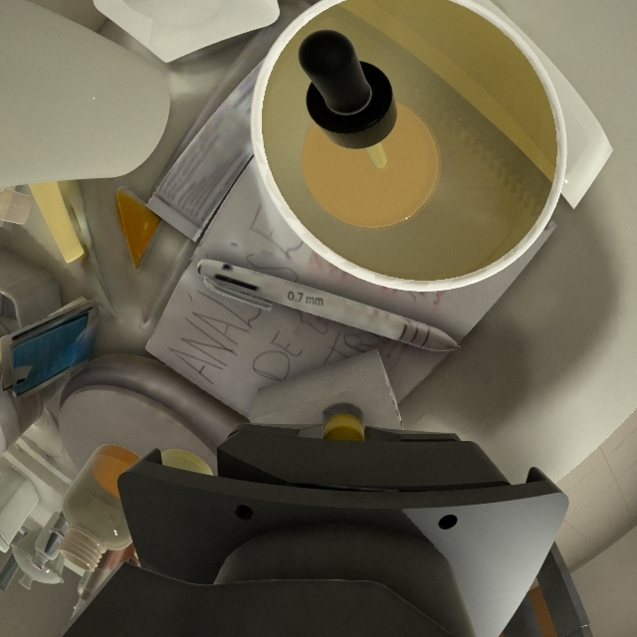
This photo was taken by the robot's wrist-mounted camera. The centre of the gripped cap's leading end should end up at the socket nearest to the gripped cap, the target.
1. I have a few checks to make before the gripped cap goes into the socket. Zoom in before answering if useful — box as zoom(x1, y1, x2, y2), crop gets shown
zoom(290, 370, 390, 470)
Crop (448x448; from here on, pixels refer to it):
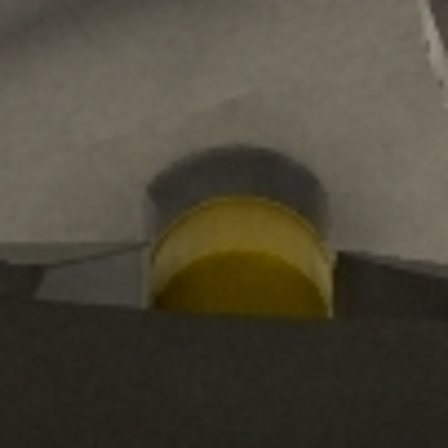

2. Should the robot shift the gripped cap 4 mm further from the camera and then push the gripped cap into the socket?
No. That move goes the wrong way. Tilt the gripped cap's tail end 25.6 degrees further from the camera, pivoting on its leading end. Shift the gripped cap 4 mm nearer to the camera. Then slide it straight in.
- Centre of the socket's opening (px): [234, 222]
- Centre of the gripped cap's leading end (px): [239, 286]
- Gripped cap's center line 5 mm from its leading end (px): [239, 299]
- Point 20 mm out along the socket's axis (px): [238, 341]
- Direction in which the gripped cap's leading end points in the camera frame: [0.07, 0.05, 1.00]
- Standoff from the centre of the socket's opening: 7 mm
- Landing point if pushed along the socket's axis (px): [237, 245]
